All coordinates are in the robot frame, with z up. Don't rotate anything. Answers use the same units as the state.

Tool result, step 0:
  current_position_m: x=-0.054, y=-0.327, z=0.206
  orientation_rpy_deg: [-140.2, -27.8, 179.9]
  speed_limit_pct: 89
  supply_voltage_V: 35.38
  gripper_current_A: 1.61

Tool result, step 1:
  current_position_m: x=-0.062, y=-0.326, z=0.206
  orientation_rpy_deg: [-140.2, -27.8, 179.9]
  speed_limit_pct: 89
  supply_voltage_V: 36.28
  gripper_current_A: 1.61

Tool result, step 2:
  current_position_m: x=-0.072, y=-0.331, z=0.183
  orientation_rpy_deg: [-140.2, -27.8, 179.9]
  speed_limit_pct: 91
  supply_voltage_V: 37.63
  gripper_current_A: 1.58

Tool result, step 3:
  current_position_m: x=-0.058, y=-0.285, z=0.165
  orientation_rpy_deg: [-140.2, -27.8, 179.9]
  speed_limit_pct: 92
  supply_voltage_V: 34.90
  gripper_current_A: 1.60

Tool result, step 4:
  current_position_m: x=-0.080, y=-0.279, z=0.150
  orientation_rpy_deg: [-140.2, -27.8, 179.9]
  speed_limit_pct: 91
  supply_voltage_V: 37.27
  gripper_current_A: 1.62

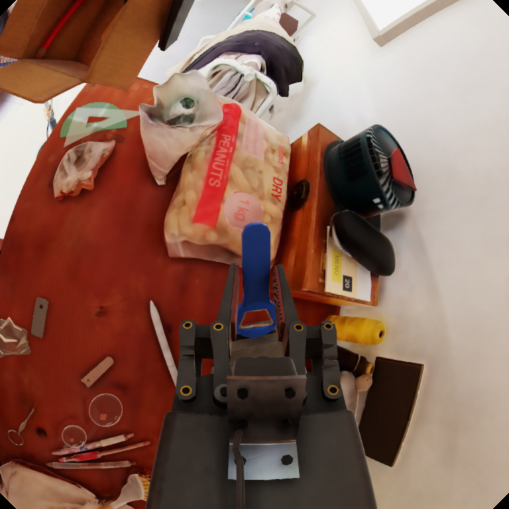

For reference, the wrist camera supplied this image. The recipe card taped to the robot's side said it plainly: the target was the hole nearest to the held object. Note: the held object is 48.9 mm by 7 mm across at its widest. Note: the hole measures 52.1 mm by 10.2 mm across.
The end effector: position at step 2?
x=-0.072, y=-0.331, z=0.183
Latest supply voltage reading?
37.27 V
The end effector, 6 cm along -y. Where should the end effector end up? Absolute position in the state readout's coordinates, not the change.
x=-0.080, y=-0.339, z=0.150
